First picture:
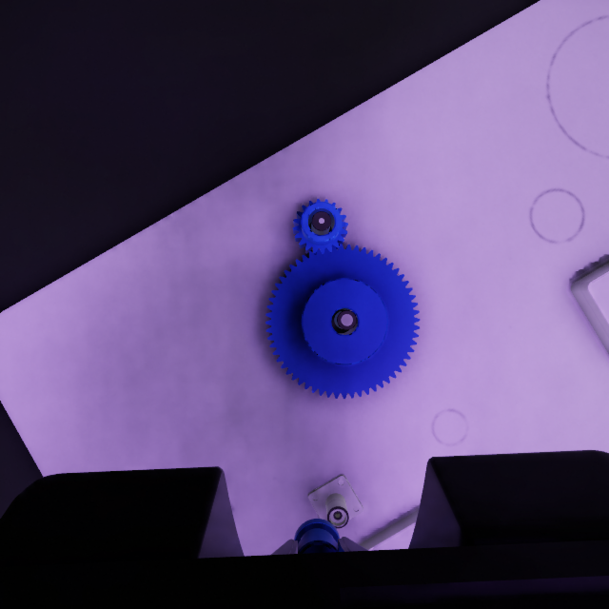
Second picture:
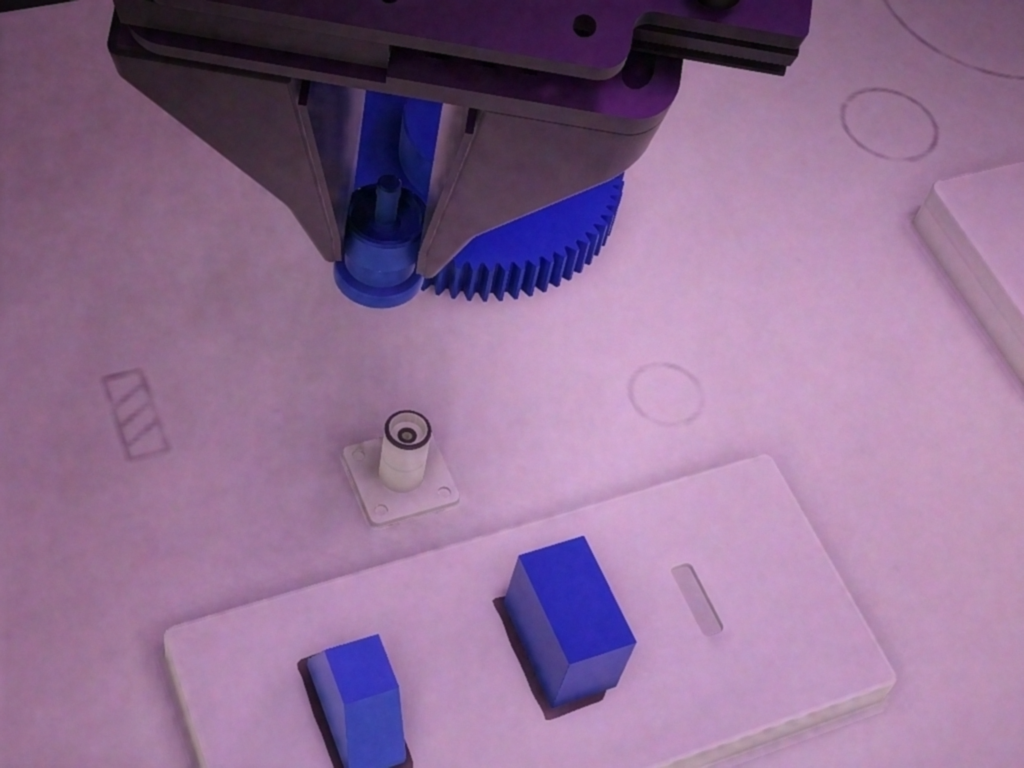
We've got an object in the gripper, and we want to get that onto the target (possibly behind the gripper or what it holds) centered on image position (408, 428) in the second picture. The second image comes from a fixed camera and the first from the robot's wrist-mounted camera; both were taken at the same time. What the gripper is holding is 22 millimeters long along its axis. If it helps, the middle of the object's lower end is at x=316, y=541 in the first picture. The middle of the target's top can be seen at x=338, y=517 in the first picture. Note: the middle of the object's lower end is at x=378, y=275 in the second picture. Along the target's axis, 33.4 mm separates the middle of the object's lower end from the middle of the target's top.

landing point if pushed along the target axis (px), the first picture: x=314, y=502
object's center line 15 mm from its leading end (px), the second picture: x=385, y=214
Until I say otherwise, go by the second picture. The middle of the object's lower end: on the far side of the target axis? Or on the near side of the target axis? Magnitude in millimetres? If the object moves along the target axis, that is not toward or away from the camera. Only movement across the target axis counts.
6.6 mm to the far side
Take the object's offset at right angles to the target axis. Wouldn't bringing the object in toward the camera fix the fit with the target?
Yes
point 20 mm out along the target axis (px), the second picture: x=418, y=362
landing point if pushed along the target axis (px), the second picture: x=364, y=392
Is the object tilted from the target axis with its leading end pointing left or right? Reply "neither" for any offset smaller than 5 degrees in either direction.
neither
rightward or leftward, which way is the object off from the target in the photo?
leftward
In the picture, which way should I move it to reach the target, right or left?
right
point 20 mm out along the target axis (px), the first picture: x=341, y=541
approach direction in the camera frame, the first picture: [0.00, 0.03, 1.00]
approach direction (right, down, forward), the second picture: [-0.14, 0.58, 0.81]
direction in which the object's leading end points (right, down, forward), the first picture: [0.00, 0.03, 1.00]
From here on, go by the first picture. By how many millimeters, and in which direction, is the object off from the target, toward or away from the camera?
6.9 mm toward the camera
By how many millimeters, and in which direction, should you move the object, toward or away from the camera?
6.9 mm away from the camera
